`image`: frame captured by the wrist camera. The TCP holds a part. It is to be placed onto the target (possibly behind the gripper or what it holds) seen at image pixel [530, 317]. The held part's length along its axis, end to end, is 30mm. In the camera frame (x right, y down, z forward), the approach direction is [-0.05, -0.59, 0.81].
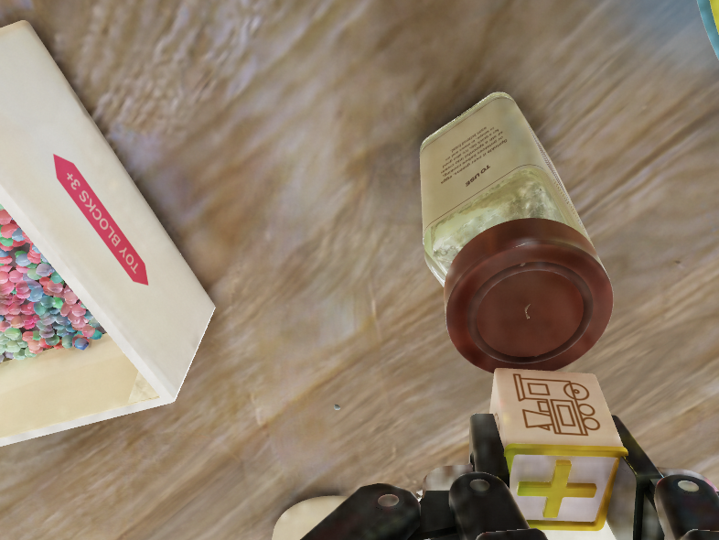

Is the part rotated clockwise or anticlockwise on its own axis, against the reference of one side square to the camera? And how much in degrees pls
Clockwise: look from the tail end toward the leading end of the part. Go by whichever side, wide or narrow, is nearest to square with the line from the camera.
Clockwise, 16.9 deg

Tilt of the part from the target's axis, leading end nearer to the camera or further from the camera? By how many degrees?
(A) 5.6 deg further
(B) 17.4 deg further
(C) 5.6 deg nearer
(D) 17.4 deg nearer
A

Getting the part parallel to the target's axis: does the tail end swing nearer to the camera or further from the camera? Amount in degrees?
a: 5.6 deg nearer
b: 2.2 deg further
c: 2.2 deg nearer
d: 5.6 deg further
d

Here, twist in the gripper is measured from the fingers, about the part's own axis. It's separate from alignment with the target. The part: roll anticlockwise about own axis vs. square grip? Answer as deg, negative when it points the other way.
-1.6

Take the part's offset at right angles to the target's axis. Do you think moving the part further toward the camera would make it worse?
No

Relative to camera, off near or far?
Far
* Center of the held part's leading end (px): (538, 409)
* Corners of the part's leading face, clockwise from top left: (494, 366), (596, 370), (578, 448), (484, 445)
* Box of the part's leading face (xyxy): [484, 366, 596, 448]
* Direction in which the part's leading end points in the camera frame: [-0.01, -0.52, 0.86]
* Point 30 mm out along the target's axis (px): (553, 400)

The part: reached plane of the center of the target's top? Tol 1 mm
No
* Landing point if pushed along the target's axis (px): (535, 397)
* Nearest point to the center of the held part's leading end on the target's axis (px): (533, 328)
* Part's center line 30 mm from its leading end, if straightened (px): (559, 499)
